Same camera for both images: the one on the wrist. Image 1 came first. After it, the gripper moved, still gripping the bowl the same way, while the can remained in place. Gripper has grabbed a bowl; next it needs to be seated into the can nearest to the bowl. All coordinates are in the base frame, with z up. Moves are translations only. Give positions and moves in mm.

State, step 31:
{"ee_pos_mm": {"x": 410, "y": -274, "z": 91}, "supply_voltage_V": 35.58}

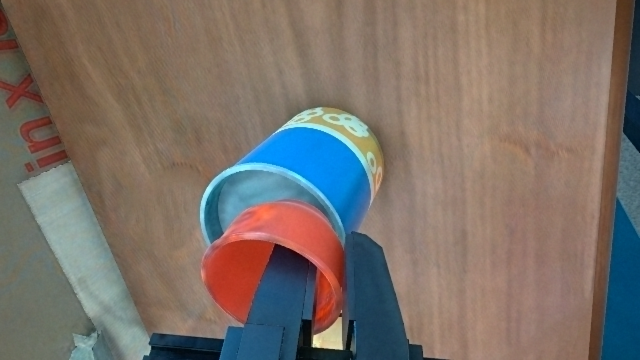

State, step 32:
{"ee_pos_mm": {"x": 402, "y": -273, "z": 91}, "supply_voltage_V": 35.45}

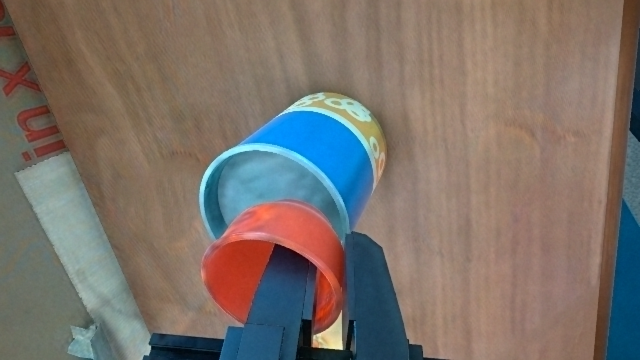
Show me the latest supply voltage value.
35.45 V
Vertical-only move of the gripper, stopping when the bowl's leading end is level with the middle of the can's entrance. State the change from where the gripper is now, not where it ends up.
{"x": 0, "y": 0, "z": -3}
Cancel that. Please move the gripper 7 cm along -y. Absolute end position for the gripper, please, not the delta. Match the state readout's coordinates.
{"x": 402, "y": -343, "z": 91}
